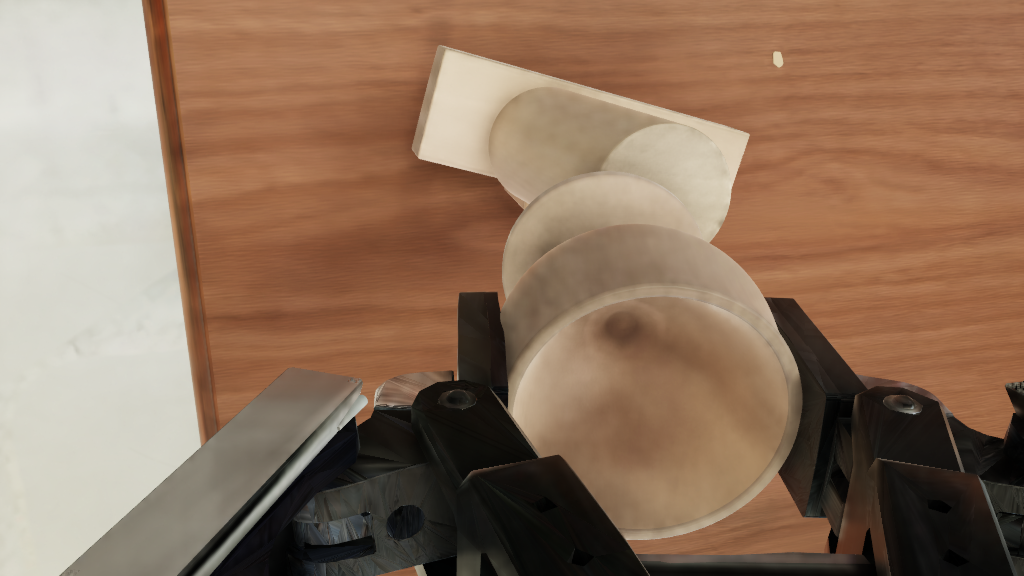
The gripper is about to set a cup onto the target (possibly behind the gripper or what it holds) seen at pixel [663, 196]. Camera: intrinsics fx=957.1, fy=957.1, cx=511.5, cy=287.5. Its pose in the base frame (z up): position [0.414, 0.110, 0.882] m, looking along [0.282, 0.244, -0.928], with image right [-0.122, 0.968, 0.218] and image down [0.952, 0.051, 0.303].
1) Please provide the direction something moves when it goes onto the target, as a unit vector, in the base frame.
[0.00, 0.00, -1.00]
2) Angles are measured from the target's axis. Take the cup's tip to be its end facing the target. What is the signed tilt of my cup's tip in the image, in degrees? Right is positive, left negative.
10°
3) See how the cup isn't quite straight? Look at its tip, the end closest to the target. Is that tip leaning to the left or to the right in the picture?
Right
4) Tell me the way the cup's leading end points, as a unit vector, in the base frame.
[-0.16, 0.16, -0.98]
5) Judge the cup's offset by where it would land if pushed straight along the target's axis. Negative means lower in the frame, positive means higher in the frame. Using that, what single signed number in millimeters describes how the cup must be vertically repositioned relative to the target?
+12 mm
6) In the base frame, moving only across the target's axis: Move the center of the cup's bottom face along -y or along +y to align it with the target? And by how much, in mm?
14 mm +y
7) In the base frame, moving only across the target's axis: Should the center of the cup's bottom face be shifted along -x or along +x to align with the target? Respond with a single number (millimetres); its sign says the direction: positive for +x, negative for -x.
-14
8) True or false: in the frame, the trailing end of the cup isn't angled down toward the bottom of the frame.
False
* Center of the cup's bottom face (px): (602,264)
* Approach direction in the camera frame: [-0.22, -0.30, 0.93]
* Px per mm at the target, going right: 4.4
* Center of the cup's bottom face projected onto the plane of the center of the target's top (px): (590,253)
